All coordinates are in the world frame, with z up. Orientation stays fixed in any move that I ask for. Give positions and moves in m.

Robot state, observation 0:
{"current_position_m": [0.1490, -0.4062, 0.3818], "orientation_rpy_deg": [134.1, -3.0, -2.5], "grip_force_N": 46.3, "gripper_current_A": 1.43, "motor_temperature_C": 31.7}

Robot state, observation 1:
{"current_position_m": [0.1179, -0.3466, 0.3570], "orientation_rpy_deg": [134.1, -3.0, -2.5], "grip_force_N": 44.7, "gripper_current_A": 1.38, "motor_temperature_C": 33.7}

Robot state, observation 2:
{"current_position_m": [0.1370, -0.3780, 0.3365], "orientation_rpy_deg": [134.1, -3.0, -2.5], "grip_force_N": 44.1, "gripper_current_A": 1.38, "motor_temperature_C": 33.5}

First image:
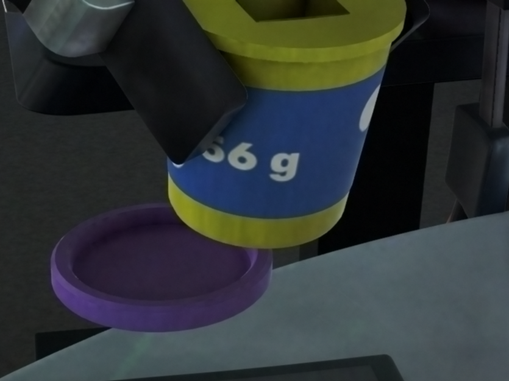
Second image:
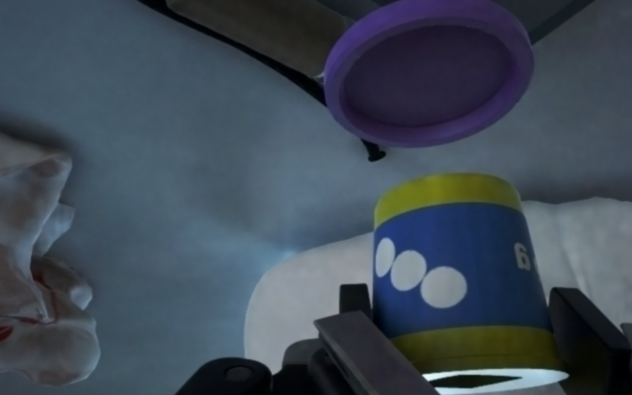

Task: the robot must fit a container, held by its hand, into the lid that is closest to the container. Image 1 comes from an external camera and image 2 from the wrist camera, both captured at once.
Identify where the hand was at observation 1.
[0.1179, -0.3466, 0.3570]

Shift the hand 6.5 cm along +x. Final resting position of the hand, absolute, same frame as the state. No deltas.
[0.2020, -0.3780, 0.3365]

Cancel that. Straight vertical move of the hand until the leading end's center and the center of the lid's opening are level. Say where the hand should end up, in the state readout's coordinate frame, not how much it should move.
[0.1370, -0.3780, 0.3181]
